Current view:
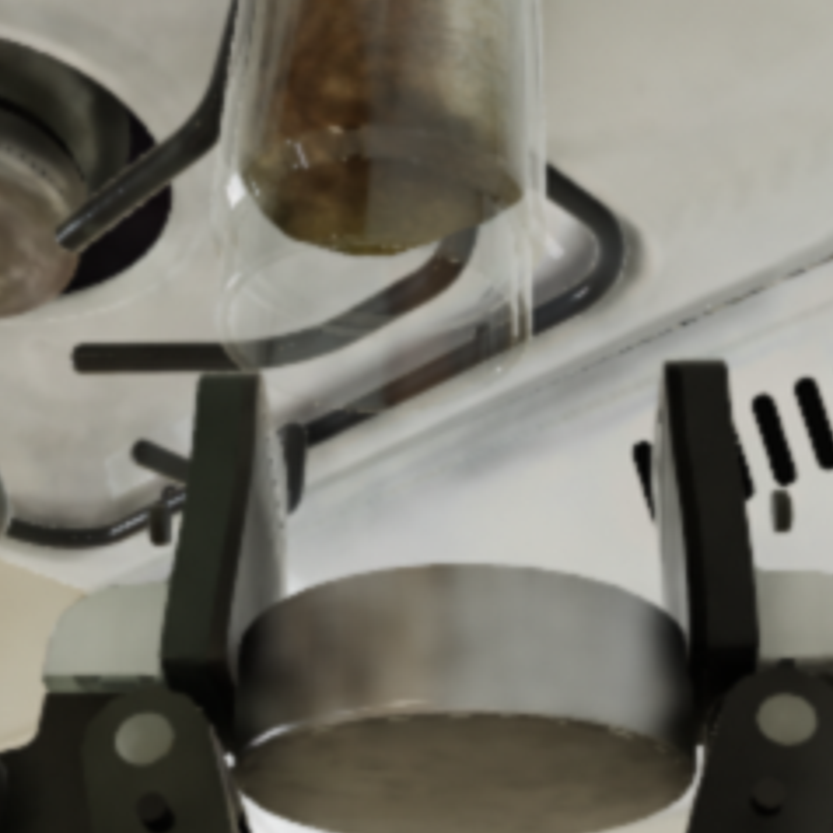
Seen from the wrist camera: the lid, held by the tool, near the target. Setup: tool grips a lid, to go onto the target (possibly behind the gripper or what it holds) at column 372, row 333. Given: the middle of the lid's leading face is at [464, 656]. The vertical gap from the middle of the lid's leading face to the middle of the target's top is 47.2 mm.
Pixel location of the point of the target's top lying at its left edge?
[213, 329]

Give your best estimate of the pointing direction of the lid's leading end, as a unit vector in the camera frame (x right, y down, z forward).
[0.00, -0.89, 0.46]

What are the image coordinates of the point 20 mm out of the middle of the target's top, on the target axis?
[366, 477]

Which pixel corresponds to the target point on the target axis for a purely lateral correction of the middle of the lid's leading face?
[357, 700]

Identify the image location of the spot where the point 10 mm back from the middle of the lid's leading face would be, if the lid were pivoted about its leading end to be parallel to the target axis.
[463, 752]

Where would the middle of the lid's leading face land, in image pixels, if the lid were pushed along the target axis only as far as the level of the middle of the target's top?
[467, 269]

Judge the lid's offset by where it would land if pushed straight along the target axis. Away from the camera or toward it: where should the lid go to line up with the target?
Away from it

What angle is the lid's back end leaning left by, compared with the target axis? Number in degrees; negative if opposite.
-1
